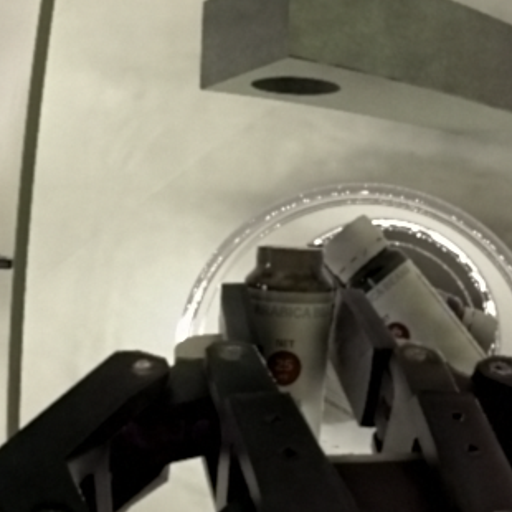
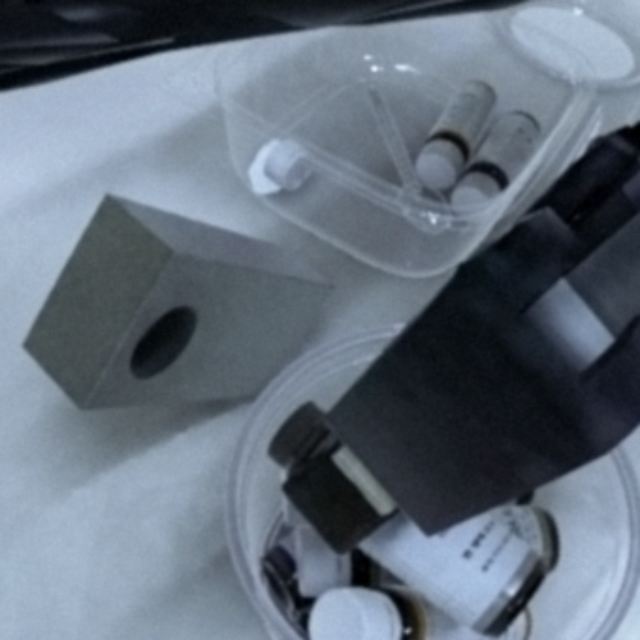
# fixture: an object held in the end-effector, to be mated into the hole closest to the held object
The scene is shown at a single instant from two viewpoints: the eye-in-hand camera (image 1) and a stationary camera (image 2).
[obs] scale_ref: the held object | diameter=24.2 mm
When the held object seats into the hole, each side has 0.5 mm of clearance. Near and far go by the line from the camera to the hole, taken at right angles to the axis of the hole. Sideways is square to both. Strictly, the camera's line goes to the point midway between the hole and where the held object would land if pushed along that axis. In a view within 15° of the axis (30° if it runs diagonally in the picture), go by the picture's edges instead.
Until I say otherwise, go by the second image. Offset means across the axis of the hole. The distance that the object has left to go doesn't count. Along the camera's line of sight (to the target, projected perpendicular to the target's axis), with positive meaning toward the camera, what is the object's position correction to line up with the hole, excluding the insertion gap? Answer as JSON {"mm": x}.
{"mm": -5.4}

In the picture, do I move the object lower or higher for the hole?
Move it lower in the picture.

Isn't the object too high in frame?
Yes
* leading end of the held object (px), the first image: (290, 246)
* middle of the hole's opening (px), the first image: (295, 86)
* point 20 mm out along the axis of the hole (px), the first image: (293, 156)
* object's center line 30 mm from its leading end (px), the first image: (283, 356)
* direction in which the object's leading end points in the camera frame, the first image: [0.04, -0.98, -0.19]
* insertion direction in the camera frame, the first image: [0.04, -0.98, -0.19]
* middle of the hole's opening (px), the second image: (164, 343)
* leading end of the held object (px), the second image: (291, 429)
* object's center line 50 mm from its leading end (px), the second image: (454, 555)
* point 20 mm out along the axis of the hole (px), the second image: (215, 388)
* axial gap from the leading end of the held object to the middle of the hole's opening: 44.8 mm
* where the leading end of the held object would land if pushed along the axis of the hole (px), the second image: (168, 324)
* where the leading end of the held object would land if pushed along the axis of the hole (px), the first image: (297, 81)
